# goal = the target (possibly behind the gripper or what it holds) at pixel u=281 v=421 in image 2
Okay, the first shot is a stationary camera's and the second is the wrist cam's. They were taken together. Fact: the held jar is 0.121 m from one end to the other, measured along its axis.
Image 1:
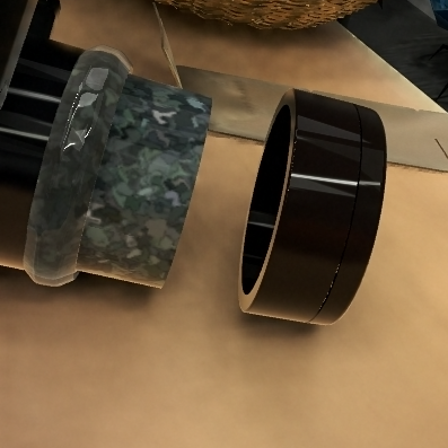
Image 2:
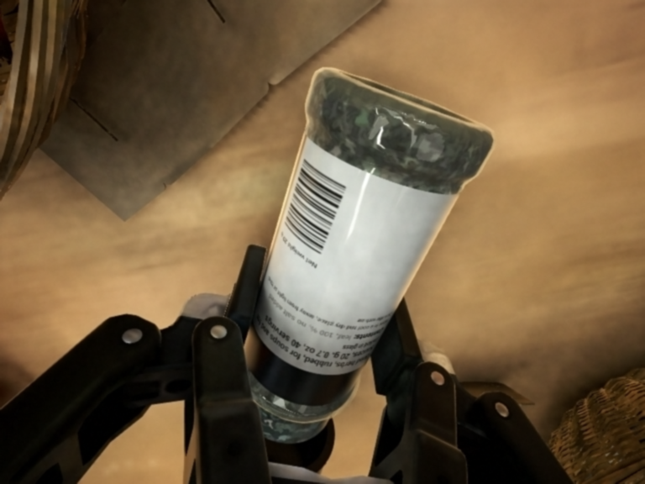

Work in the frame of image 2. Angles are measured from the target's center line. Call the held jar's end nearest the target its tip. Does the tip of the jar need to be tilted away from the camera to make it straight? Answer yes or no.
no

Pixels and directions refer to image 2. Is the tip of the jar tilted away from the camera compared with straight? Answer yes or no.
yes

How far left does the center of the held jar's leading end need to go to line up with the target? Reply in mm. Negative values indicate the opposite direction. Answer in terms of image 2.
-2.8

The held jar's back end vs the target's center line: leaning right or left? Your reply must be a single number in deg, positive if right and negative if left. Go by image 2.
1
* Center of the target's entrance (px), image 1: (264, 198)
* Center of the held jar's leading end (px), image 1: (185, 191)
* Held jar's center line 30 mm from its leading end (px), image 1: (36, 154)
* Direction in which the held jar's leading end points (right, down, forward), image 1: [0.93, 0.25, 0.28]
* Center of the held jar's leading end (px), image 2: (285, 393)
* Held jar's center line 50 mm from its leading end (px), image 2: (321, 304)
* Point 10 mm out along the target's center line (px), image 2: (287, 406)
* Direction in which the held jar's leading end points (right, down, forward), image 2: [-0.31, 0.83, 0.47]
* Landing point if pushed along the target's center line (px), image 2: (275, 419)
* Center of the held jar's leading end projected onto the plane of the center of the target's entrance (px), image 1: (264, 208)

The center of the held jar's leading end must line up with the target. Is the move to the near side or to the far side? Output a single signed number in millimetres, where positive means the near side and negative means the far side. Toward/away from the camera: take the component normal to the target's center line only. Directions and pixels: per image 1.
-2.0
